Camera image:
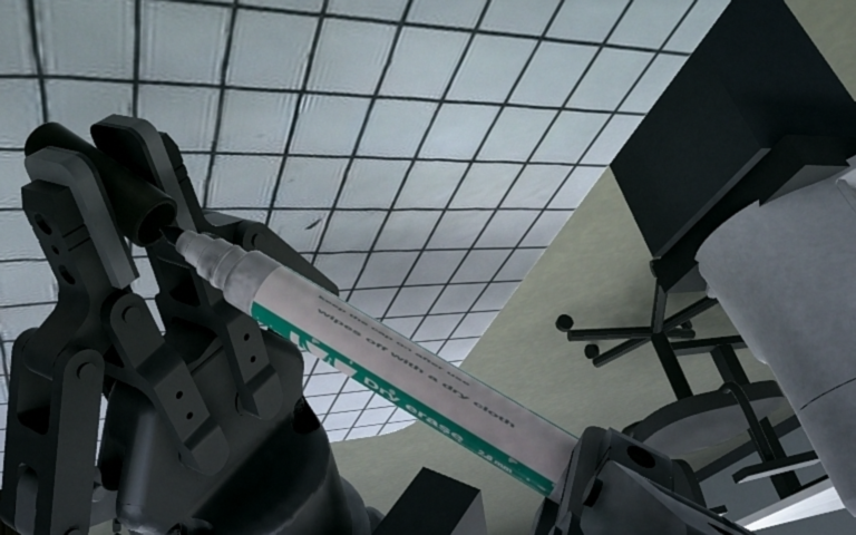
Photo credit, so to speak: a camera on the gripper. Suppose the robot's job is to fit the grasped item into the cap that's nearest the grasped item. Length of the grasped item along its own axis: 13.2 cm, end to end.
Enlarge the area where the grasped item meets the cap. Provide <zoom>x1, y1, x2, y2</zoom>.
<zoom>120, 150, 270, 300</zoom>
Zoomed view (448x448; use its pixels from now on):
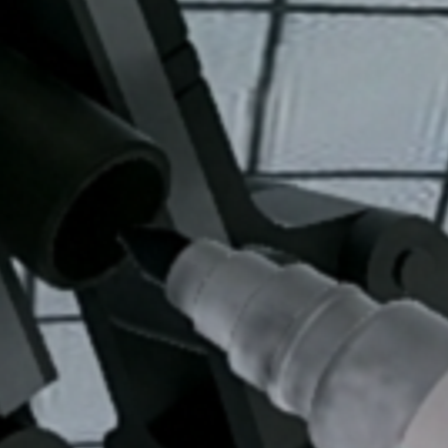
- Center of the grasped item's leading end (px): (122, 230)
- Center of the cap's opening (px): (109, 219)
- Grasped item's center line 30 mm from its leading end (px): (385, 387)
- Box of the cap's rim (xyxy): [53, 158, 163, 279]
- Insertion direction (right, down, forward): [-0.81, -0.54, 0.21]
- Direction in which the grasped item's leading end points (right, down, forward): [-0.85, -0.48, 0.22]
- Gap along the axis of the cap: 1 mm
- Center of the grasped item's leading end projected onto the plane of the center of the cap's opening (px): (116, 225)
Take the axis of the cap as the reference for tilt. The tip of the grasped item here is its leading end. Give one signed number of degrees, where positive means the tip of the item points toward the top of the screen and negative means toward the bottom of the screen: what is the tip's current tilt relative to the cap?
-4
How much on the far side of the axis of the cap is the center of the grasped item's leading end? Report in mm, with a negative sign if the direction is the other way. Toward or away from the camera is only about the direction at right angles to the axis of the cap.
2
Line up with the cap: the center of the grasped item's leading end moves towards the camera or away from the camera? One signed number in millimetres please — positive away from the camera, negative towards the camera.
-2
